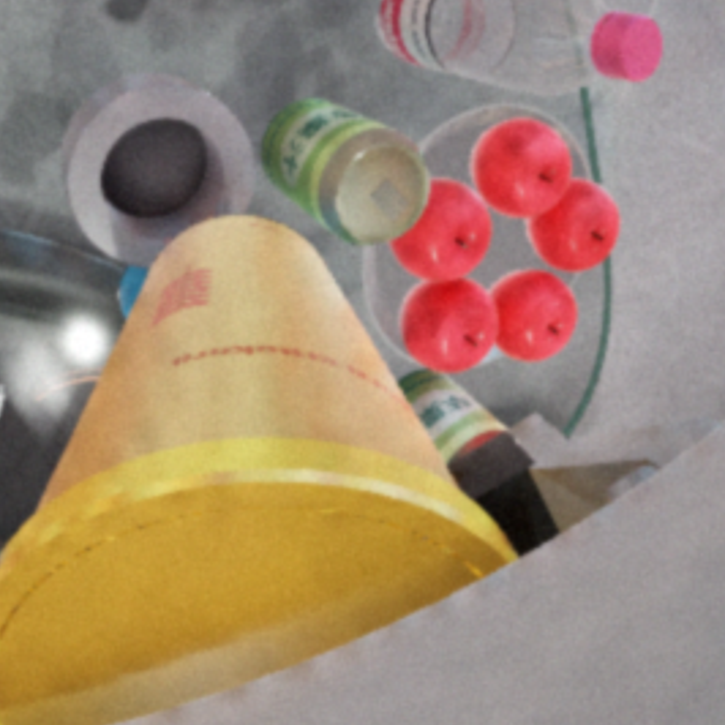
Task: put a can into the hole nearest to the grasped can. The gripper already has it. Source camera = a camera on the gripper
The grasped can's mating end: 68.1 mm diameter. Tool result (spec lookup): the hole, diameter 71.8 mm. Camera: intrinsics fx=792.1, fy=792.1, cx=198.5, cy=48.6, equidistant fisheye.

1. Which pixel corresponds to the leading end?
[238, 308]

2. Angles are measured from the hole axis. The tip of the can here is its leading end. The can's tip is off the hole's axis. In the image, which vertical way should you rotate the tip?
Up

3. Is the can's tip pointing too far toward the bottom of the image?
Yes

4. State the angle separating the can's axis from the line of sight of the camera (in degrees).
14.9°

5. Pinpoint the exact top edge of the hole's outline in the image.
[162, 118]

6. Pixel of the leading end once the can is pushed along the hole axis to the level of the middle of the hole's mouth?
[144, 174]

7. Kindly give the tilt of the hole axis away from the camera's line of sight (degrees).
19.4°

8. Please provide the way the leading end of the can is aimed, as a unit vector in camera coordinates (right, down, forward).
[0.04, 0.07, 1.00]

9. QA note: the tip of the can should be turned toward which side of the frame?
Left

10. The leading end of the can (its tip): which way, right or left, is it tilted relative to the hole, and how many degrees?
Right, 16.0°

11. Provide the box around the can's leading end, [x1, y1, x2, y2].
[142, 214, 334, 396]

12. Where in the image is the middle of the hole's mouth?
[163, 179]

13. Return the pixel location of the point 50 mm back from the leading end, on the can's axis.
[240, 351]
